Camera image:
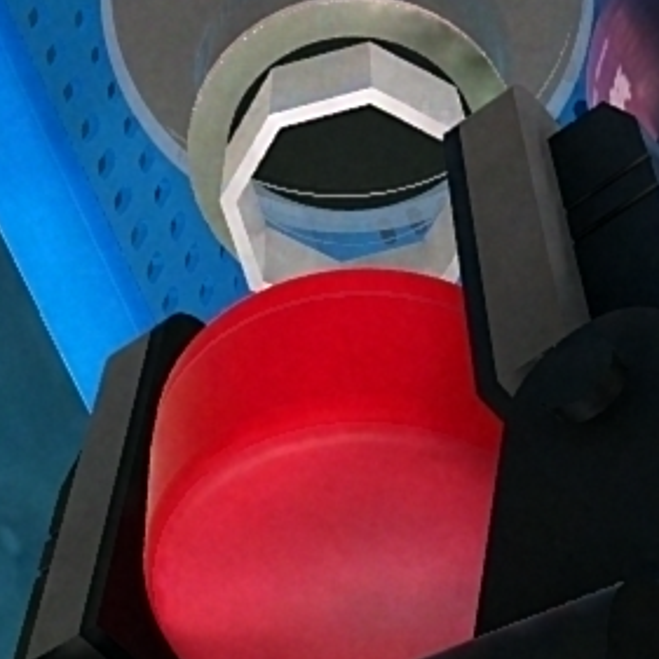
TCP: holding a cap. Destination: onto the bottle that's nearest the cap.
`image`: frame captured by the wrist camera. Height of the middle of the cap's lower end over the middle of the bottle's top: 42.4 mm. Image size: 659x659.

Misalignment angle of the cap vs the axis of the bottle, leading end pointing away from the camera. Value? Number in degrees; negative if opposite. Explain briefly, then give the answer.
Leading end at (368,444)
10 mm back along its center line: (366,537)
If it were straight, that would be at (371,523)
The difference has a component of 13.8 px further from the camera
At about 12.45 px/mm, that's 13.8 / 12.45 = 1.1 mm
Its back end leans asin(1.1 / 10) = 6° that way, so its leading end points nearer to the camera
Answer: -6

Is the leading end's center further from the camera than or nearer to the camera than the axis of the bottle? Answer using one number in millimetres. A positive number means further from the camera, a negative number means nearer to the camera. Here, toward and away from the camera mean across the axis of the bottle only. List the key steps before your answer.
Leading end at (368,444), bottle at (355,214)
Gap along the axis ≈ 42.4 mm
Pushed straight on, it lands at (358,198)
Its miss has a component of 15.1 px nearer to the camera
Scale that way ≈ 9.76 px/mm
Offset = 15.1 / 9.76 = 1.5 mm
Answer: -1.5
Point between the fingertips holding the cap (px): (385,341)
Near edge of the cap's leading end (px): (360,265)
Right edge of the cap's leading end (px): (582,440)
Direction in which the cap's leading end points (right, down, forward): [0.03, -0.51, 0.86]
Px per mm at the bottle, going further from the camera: 9.7
